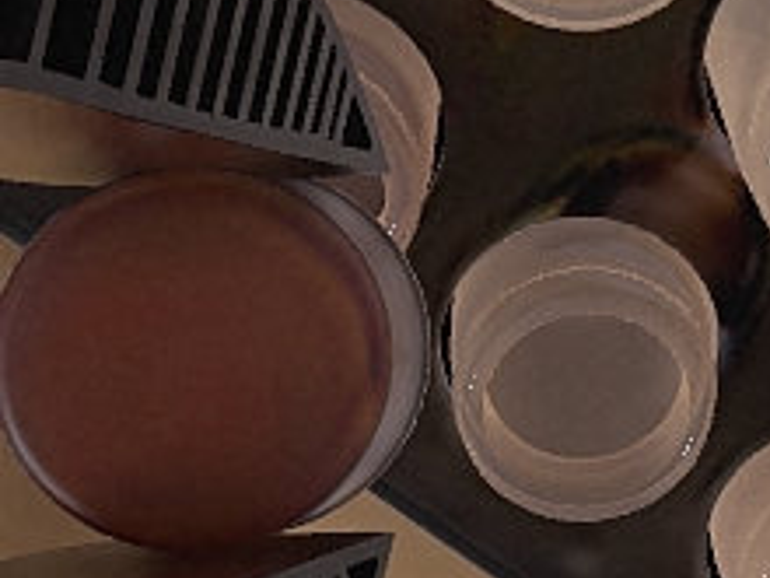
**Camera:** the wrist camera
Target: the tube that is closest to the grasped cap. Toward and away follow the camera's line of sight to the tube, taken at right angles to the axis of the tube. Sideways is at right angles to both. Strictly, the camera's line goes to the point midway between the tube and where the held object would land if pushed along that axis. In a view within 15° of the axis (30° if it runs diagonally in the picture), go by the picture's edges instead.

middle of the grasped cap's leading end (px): [239, 350]
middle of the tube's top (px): [267, 204]
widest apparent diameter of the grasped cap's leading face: 391 px
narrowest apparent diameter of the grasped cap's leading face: 371 px
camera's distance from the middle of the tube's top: 22.5 cm
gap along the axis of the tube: 30 mm
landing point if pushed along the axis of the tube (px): [275, 235]
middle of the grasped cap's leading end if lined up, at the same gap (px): [230, 314]
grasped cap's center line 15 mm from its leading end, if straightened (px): [216, 420]

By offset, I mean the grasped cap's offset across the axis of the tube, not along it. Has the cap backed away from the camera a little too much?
Yes

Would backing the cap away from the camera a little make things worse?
Yes

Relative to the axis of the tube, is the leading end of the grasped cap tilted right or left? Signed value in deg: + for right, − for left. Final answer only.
+13

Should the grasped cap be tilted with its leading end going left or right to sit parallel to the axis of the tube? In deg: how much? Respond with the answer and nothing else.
left, 13°

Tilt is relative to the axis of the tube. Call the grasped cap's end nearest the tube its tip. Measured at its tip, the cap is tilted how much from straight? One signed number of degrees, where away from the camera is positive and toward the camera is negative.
+16°

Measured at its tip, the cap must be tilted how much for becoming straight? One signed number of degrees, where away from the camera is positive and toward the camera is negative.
-16°
